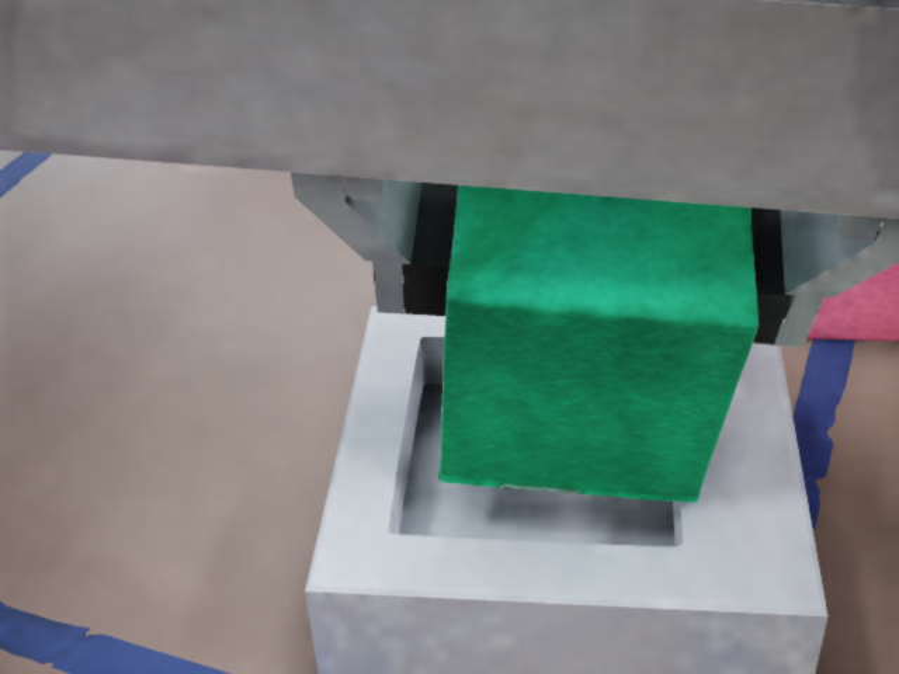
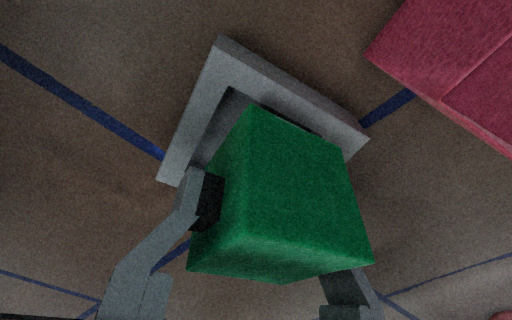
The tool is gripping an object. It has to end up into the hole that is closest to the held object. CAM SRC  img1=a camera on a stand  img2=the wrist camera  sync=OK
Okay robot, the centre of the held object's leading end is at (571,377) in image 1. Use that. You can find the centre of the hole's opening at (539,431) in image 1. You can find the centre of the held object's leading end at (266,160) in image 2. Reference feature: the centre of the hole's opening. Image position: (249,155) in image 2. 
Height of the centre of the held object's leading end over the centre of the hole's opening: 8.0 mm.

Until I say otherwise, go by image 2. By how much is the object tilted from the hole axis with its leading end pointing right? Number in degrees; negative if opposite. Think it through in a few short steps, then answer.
Leading end at (266,160)
50 mm back along its center line: (264,270)
If it were straight, that would be at (275,256)
The difference has a component of 11.2 px left
At about 2.99 px/mm, that's 11.2 / 2.99 = 3.7 mm
Its tail end leans asin(3.7 / 50) = 4° that way, so its leading end points right
Answer: 4
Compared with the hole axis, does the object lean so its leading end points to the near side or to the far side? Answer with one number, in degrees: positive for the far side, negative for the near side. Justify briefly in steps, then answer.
Leading end at (266,160)
50 mm back along its center line: (264,270)
If it were straight, that would be at (275,256)
The difference has a component of 17.4 px to the far side
At about 1.56 px/mm, that's 17.4 / 1.56 = 11.2 mm
Its tail end leans asin(11.2 / 50) = 13° that way, so its leading end points to the near side
Answer: -13
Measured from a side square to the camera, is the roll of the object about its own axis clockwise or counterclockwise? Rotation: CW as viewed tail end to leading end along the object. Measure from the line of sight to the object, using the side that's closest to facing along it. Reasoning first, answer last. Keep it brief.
Across its leading end, its midline runs from (222,141) to (304,175)
Square to the camera, that would run from (218,159) to (315,161)
So it's rolled about 32° clockwise
Answer: clockwise
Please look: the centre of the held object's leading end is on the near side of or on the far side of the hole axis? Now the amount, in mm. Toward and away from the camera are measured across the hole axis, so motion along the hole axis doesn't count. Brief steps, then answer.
Image 2: leading end at (266,160), hole at (249,155)
Image 1: leading end at (571,377), hole at (539,431)
Let g be the gap along the axis, d the offset away from image 2's camera, and s the offset to the right in image 2
s ≈ 8.5 mm
In image 2 it looks 2.2 mm out along the axis: 0.6 g + 0.8 d - 0.05 s = 2.2
In image 1 it looks 10.4 mm out along the axis: 0.74 g - 0.58 d + 0.35 s = 10.4
Solving: g = 7.9 mm, d = -2.7 mm
Answer: near side, 2.7 mm
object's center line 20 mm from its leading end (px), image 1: (580,309)
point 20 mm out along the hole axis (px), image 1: (540,349)
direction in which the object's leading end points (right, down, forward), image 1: [0.00, 0.62, 0.78]
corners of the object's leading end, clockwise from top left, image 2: (250,101), (341,148), (276,196), (202,170)
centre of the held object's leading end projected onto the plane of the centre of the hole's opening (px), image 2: (265,150)
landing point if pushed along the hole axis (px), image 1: (570,408)
